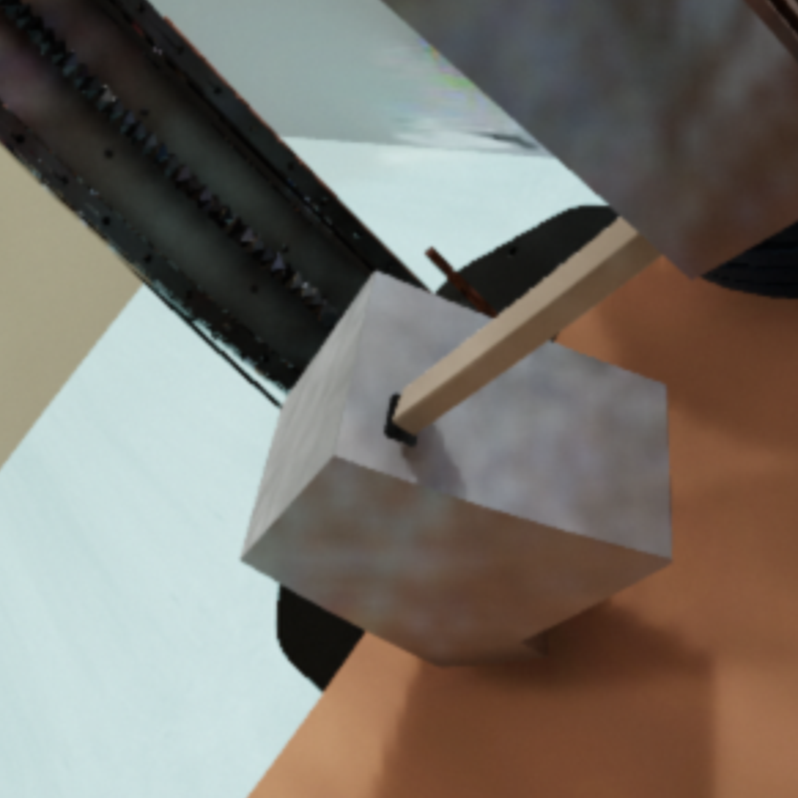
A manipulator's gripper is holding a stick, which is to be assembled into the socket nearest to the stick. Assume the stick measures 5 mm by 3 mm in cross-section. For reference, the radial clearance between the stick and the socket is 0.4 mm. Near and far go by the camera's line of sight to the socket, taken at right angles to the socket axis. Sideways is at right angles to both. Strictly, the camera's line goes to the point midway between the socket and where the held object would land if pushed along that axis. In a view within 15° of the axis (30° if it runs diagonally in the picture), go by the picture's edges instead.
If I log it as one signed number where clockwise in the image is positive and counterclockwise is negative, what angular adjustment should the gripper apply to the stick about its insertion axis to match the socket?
-8°

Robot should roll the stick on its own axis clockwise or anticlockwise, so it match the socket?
anticlockwise

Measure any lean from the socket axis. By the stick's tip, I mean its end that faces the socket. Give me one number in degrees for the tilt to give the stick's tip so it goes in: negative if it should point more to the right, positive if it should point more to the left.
-7°

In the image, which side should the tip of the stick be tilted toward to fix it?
Right

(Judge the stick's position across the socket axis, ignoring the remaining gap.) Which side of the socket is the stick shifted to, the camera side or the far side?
The far side, 1.0 mm.
